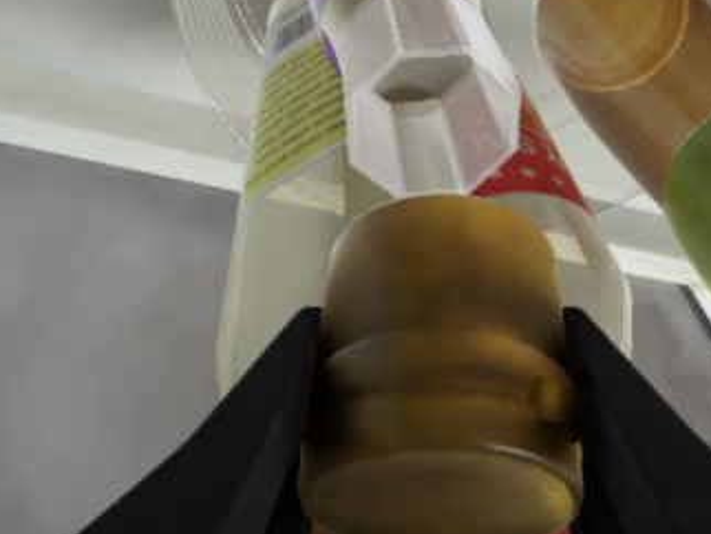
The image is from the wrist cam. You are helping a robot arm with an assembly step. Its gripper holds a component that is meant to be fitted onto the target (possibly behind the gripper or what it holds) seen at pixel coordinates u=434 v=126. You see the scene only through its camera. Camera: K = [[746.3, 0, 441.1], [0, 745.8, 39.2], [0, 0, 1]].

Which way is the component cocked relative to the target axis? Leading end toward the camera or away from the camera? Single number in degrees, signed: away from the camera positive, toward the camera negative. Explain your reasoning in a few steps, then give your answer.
If it were straight, the component would be seen about 42° from end-on
It's seen about 55° from end-on
Its tail end leans 55 - 42 = 13° away from the camera, so its leading end points toward the camera
So: -13
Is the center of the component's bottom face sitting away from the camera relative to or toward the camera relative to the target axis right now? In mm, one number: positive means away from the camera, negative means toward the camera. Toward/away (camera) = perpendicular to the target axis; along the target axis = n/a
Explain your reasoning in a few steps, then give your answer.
Leading end at (443, 265), target at (434, 126)
Gap along the axis ≈ 10.2 mm
Pushed straight on, it lands at (434, 222)
Its miss has a component of 92.8 px away from the camera
Scale that way ≈ 5.23 px/mm
Offset = 92.8 / 5.23 = 17.7 mm
So: 17.7
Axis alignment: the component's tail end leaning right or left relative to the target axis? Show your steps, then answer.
Leading end at (443, 265)
30 mm back along its center line: (440, 480)
If it were straight, that would be at (482, 442)
The difference has a component of 52.0 px left
At about 8.6 px/mm, that's 52.0 / 8.6 = 6.0 mm
Its tail end leans asin(6.0 / 30) = 12° that way, so its leading end points right
So: Left
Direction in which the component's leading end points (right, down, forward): [0.01, -0.61, 0.79]
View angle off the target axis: 32°
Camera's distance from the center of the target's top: 11.5 cm
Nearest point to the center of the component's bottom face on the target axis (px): (444, 163)
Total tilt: 17°
